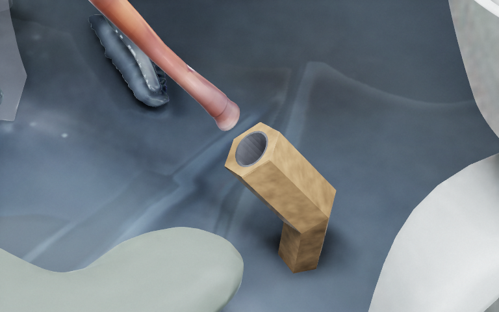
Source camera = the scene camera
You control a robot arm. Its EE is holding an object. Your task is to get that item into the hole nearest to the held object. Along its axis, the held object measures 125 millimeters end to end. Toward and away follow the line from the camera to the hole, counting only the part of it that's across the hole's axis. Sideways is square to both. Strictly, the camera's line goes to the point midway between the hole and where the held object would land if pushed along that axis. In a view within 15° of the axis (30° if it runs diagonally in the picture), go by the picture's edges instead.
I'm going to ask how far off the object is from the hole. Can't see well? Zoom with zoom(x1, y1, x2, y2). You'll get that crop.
zoom(180, 20, 350, 190)
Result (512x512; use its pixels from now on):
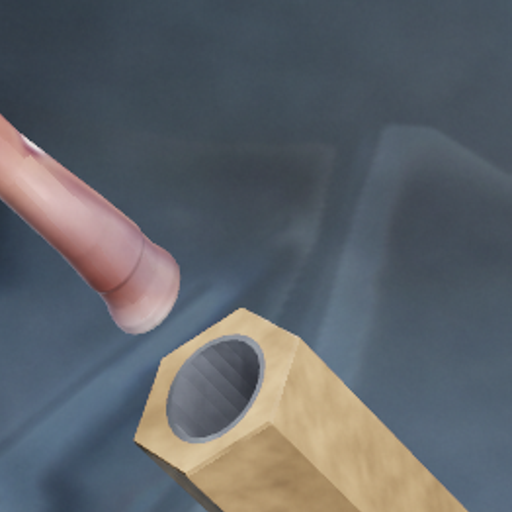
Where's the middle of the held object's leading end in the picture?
(153,300)
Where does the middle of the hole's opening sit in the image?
(213,388)
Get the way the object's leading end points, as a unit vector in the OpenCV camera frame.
[0.58, 0.55, 0.60]
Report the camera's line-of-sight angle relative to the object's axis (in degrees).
55
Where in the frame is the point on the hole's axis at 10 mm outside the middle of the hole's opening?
(165,341)
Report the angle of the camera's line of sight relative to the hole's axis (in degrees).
53
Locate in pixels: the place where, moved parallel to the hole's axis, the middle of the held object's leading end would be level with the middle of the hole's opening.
(246,393)
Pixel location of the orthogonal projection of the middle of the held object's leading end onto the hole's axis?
(120,297)
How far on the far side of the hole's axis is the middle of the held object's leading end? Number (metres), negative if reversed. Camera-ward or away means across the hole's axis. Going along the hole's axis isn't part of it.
-0.0053
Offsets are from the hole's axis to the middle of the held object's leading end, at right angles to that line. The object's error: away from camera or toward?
Toward the camera.
